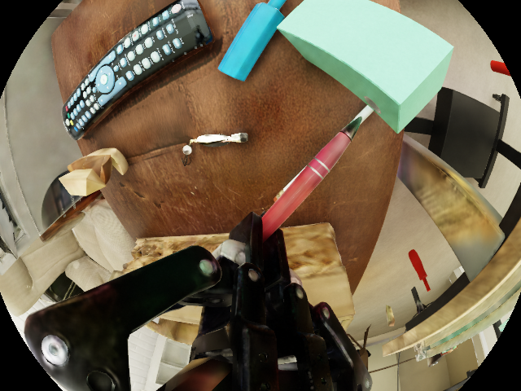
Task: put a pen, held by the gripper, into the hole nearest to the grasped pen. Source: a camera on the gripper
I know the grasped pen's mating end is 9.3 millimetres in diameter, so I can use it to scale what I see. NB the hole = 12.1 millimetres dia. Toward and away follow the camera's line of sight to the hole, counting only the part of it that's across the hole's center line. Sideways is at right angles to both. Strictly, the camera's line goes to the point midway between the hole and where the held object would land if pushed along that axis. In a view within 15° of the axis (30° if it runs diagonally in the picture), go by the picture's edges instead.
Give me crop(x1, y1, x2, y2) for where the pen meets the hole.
crop(320, 70, 420, 170)
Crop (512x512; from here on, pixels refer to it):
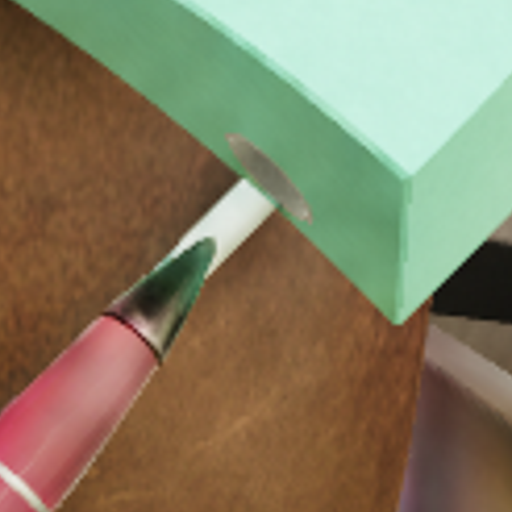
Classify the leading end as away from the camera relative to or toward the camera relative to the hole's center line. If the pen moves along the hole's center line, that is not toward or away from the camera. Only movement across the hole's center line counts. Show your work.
Leading end at (216, 234), hole at (269, 177)
Gap along the axis ≈ 10.4 mm
Pushed straight in, it lands at (278, 173)
Its miss has a component of 9.4 px toward the camera
Scale that way ≈ 1.98 px/mm
Offset = 9.4 / 1.98 = 4.7 mm
Final answer: toward
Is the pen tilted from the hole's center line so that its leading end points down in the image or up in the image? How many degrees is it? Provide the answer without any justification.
up, 5°
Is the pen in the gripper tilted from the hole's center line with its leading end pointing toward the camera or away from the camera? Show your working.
If it were straight, the pen would be seen about 81° from end-on
It's seen about 64° from end-on
Its rear end leans 81 - 64 = 17° toward the camera, so its leading end points away from the camera
Final answer: away
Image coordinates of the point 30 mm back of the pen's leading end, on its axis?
(52, 433)
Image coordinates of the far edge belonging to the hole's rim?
(261, 184)
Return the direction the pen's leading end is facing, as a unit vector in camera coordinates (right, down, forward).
[0.64, -0.74, -0.20]
